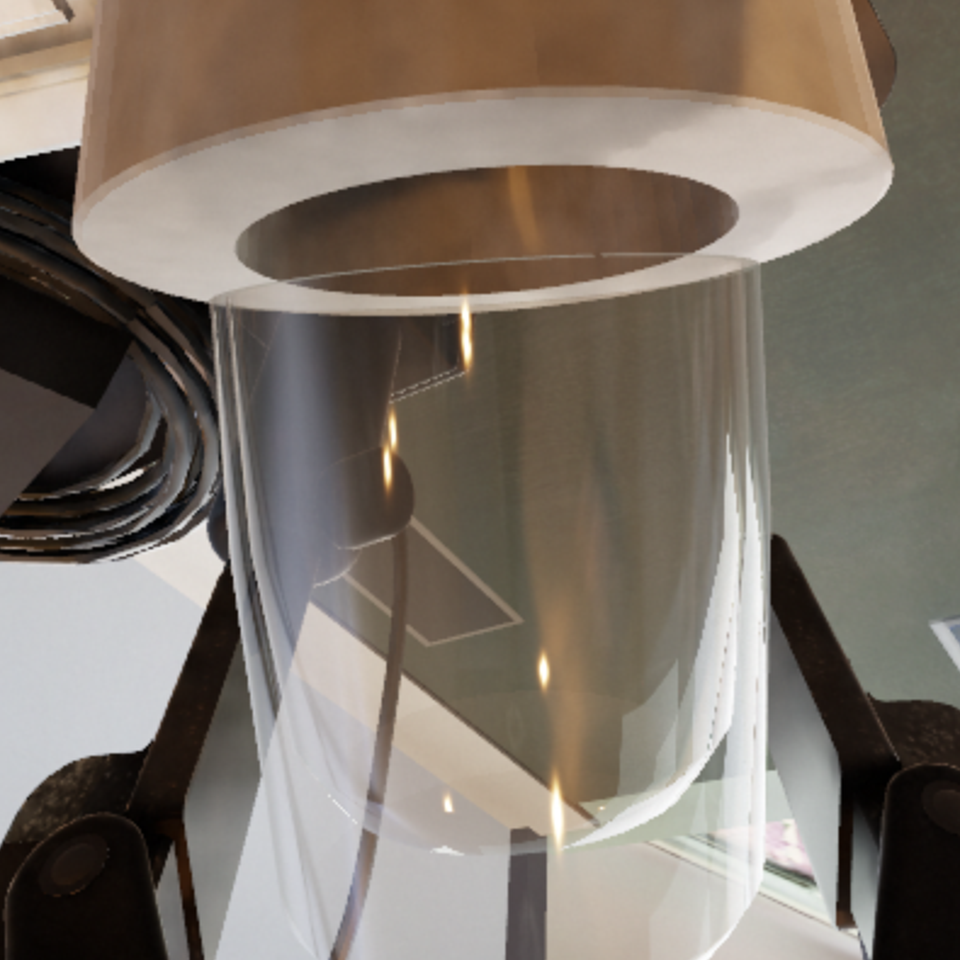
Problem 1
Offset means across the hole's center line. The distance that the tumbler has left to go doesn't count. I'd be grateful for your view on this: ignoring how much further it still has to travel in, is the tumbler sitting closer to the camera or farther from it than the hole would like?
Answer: closer

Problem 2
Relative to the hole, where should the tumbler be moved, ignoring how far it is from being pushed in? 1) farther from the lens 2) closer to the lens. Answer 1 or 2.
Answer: 1

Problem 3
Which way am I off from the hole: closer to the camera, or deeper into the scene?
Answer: Closer to the camera.

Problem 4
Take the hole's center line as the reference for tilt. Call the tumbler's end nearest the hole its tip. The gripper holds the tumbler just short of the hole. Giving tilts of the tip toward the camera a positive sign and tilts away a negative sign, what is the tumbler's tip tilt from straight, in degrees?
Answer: +7°

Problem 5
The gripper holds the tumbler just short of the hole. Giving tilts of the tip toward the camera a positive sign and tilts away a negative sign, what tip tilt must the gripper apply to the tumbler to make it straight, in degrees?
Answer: -7°

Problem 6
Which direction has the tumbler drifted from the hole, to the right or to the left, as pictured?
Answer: It has drifted to the left.

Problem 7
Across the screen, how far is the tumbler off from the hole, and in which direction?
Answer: 0.9 mm to the left

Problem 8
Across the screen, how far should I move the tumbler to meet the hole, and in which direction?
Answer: 0.9 mm to the right
